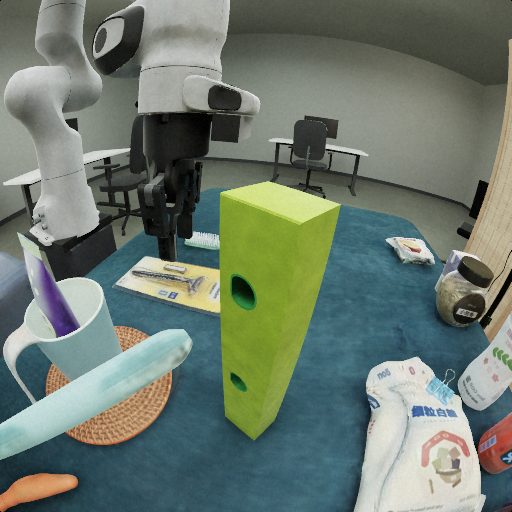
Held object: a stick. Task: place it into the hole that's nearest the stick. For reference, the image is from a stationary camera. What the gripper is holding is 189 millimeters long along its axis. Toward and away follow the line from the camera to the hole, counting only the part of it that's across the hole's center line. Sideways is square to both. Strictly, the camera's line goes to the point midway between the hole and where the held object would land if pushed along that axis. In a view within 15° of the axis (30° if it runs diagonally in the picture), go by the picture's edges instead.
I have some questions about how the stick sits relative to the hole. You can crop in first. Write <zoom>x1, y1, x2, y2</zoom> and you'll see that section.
<zoom>50, 200, 290, 440</zoom>
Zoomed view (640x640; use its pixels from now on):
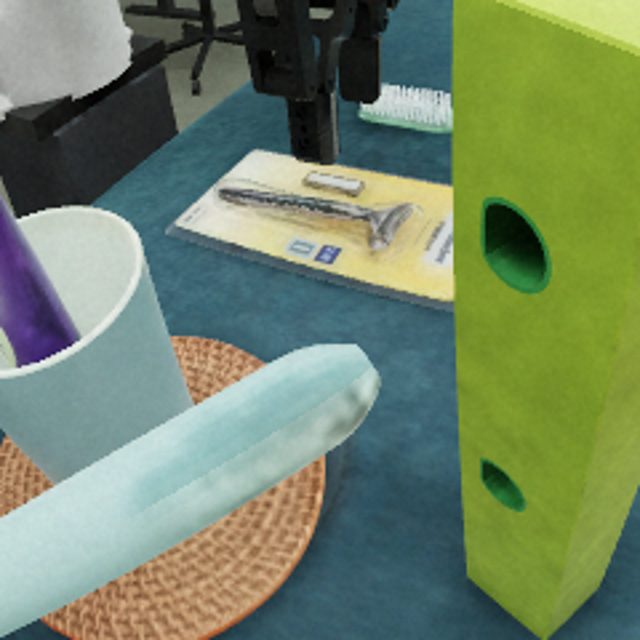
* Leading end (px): (368, 364)
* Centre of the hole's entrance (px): (510, 246)
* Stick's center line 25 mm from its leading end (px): (220, 454)
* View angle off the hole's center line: 56°
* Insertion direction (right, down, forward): [0.66, -0.35, 0.66]
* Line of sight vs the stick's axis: 82°
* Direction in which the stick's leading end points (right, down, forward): [0.74, -0.42, 0.52]
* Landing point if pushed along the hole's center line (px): (513, 271)
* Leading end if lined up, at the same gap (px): (360, 339)
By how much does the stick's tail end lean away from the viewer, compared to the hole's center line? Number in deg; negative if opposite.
10
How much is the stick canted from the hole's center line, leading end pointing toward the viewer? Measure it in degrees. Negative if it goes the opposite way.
10
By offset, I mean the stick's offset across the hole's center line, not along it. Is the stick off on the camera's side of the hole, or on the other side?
the other side
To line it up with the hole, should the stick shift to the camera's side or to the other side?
the camera's side
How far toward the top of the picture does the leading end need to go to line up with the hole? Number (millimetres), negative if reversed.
3.6
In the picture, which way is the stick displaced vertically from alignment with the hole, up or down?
Down
